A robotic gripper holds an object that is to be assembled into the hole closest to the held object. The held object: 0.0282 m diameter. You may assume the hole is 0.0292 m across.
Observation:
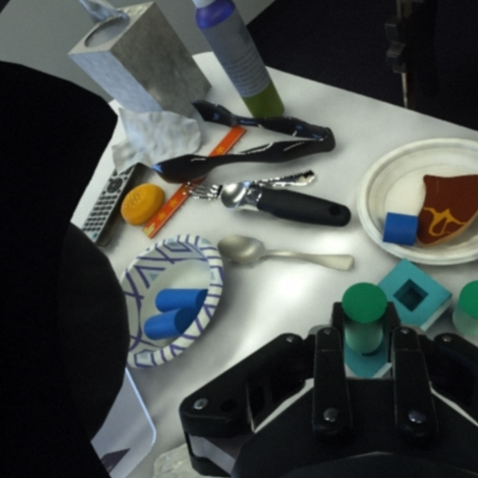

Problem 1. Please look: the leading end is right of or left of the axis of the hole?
left

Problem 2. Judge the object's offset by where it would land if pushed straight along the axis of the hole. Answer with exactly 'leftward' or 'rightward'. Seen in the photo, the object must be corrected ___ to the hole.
rightward

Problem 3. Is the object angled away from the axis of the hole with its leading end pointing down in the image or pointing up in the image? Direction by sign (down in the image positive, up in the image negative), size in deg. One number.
10

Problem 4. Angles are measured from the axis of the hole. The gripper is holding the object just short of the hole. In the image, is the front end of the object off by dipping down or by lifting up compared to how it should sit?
down

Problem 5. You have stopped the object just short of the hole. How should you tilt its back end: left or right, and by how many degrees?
Left, 12°

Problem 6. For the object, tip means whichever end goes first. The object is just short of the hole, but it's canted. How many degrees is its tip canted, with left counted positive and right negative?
+12°

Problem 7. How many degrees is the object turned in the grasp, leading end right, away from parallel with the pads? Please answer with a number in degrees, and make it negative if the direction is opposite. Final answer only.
0

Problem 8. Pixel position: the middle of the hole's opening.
(368, 337)

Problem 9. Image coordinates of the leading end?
(363, 335)

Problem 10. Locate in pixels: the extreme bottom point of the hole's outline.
(369, 356)

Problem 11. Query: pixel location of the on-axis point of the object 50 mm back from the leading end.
(364, 307)

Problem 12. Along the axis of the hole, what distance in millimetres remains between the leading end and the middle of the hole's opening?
Hard to tell when looking along the axis: roughly 0 to 23 mm. A look from the side would settle it.

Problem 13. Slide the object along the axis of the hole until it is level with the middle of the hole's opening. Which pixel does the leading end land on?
(364, 337)
